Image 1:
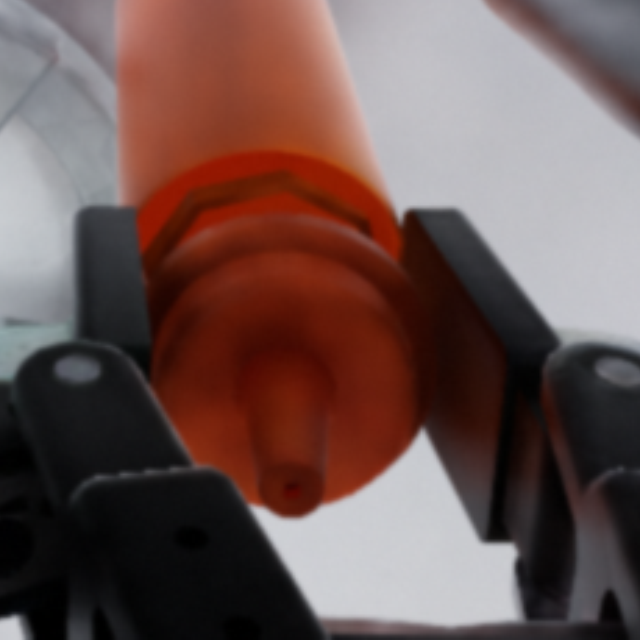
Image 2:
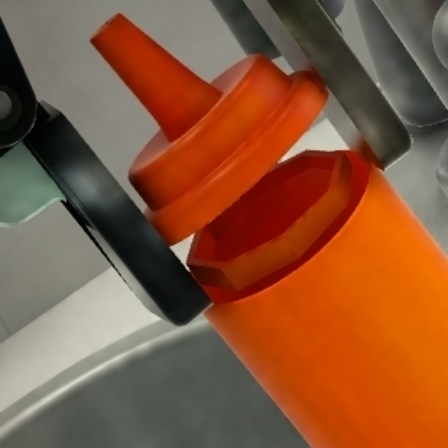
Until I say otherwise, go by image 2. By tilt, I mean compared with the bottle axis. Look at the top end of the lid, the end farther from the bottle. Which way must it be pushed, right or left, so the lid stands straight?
Right
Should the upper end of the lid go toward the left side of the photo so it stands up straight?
No
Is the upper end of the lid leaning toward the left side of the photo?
Yes
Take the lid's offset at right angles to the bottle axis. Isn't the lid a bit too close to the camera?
Yes
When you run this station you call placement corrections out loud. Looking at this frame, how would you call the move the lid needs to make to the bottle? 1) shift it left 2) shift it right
1
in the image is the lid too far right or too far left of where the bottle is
too far right
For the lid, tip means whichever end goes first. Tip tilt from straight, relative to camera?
11° toward the camera.
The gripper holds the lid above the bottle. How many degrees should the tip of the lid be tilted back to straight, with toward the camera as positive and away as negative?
-11°
